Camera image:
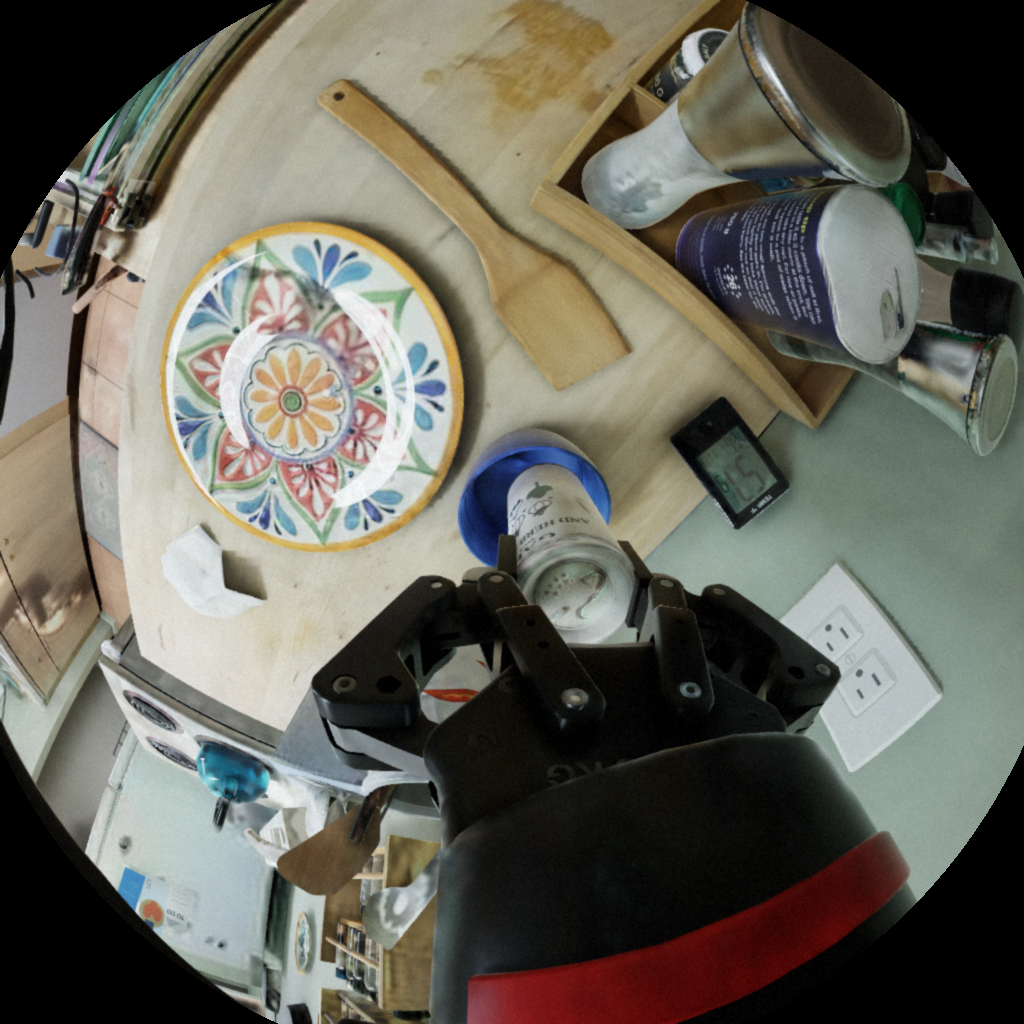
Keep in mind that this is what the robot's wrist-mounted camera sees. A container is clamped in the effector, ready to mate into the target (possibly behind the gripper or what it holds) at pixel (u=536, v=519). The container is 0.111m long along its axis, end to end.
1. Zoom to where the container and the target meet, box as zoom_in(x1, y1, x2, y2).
zoom_in(340, 290, 870, 820)
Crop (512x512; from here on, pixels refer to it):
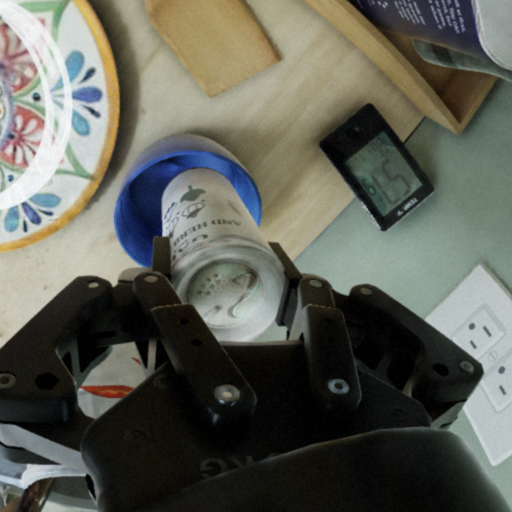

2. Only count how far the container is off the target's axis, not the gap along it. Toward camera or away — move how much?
21.8 mm away from the camera.

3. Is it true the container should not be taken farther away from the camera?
No

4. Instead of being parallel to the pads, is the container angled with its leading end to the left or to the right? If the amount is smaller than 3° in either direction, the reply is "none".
none

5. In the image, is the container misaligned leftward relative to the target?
No

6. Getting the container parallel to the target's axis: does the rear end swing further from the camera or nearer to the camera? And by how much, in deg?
11° further

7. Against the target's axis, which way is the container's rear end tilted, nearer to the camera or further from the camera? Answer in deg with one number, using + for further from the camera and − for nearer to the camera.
-11

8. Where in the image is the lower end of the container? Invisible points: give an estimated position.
(199, 204)

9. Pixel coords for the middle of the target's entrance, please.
(189, 221)

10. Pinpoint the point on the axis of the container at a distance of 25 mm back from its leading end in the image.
(203, 218)

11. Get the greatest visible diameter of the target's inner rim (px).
143

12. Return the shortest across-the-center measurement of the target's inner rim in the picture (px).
119

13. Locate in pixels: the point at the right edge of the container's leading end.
(237, 195)

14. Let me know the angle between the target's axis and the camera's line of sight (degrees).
34

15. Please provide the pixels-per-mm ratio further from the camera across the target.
1.2

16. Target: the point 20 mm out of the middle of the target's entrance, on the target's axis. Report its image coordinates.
(192, 237)

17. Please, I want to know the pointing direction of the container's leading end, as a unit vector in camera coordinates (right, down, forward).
[-0.01, -0.37, 0.93]

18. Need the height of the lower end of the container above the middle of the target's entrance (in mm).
15.9

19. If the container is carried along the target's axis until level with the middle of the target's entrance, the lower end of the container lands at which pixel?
(196, 192)
